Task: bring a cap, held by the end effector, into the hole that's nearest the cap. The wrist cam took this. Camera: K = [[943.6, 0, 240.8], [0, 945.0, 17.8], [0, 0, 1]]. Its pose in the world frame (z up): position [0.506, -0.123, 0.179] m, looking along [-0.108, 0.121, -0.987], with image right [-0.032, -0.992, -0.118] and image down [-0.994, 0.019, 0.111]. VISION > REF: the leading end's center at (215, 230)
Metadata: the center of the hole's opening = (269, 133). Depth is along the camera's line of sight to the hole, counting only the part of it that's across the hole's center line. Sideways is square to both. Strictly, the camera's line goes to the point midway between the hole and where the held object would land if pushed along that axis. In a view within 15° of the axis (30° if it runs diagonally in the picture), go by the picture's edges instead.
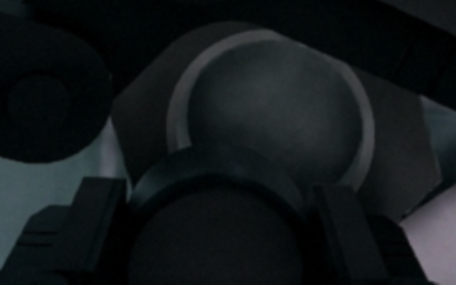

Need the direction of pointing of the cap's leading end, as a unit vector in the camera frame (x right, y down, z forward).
[-0.03, -0.18, 0.98]
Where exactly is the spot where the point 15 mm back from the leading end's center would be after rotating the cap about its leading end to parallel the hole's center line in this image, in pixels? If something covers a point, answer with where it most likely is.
(201, 263)
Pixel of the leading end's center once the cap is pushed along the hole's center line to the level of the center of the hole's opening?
(219, 222)
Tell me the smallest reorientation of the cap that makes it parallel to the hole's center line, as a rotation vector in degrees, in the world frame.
[-8, 4, 0]
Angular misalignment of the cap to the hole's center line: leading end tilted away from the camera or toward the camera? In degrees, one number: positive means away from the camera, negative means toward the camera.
-1
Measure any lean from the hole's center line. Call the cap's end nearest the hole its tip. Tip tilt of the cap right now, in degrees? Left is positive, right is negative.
+9°
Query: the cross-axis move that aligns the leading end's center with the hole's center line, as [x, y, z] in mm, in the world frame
[15.4, -9.0, 0.0]
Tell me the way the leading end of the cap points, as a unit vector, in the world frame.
[0.08, 0.14, -0.99]
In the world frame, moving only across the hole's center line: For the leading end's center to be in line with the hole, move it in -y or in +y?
-y
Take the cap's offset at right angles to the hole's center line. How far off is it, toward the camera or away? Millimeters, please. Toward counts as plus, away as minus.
-17.7 mm
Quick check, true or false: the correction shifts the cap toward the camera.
True
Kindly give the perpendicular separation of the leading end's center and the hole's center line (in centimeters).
1.78 cm
